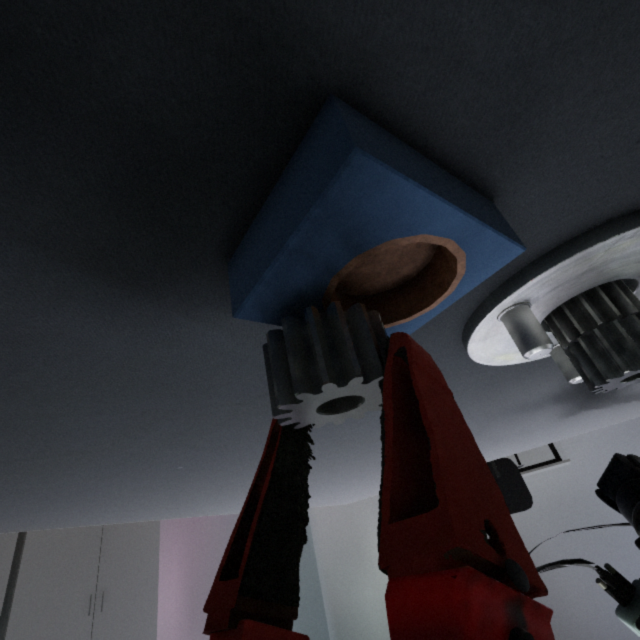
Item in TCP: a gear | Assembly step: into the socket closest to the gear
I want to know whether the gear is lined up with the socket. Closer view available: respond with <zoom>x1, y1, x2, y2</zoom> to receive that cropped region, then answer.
<zoom>140, 60, 530, 450</zoom>
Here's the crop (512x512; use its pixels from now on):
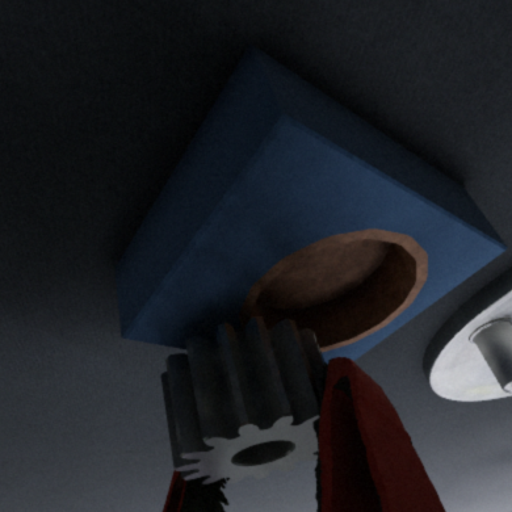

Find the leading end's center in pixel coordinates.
[240, 363]

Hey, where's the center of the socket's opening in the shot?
[333, 302]

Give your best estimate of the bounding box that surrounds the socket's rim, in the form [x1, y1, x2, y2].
[250, 239, 416, 349]

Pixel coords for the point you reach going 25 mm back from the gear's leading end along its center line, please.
[263, 453]

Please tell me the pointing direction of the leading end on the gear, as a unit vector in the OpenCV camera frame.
[-0.21, -0.82, 0.53]

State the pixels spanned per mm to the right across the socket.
4.0

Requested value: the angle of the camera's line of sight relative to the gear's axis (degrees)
61°

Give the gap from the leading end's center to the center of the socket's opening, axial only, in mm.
4.7 mm

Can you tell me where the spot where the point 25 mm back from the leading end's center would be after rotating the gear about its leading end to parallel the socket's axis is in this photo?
[263, 452]

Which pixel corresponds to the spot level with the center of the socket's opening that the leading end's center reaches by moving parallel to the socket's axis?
[237, 349]

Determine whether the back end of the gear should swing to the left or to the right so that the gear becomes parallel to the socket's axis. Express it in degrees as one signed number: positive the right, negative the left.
0

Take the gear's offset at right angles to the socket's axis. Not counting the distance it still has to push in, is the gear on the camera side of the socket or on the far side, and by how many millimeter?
On the far side, 7.0 mm.

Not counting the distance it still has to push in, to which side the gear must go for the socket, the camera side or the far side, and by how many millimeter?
To the camera side, 7.0 mm.

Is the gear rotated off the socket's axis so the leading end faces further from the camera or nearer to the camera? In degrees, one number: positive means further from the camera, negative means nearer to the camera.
-1

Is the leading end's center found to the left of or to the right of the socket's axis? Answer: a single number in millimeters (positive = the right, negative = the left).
-27.6

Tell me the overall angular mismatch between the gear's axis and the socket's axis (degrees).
1°
